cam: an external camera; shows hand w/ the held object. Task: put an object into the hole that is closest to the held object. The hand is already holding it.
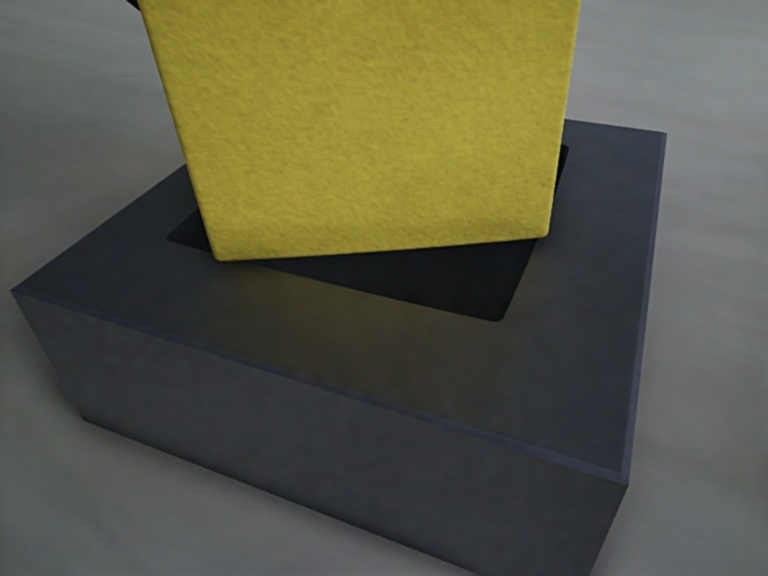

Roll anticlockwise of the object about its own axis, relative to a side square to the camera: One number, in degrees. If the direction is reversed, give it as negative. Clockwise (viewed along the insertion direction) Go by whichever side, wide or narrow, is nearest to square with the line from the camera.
1
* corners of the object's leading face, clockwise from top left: [246, 122], [486, 106], [554, 241], [208, 266]
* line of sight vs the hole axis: 60°
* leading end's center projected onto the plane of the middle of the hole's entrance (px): [373, 174]
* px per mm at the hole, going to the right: 4.7
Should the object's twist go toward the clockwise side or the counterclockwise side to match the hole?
clockwise
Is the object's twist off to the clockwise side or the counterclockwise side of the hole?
counterclockwise
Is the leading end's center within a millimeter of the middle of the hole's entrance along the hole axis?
yes
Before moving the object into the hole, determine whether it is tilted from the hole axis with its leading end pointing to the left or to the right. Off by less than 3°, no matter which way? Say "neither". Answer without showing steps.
neither
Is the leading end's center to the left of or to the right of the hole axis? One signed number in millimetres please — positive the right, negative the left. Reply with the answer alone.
-2.7
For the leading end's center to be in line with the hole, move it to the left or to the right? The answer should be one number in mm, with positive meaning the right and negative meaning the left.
2.7
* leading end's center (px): [373, 171]
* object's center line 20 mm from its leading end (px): [368, 81]
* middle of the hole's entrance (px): [386, 188]
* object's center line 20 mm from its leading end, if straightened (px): [369, 80]
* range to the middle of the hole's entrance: 12.6 cm
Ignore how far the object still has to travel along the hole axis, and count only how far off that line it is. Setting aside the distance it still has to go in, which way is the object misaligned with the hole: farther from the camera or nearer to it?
Farther
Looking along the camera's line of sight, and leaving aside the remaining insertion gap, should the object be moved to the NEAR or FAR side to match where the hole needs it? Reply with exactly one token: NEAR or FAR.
NEAR
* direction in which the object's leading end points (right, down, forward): [0.04, 0.77, 0.64]
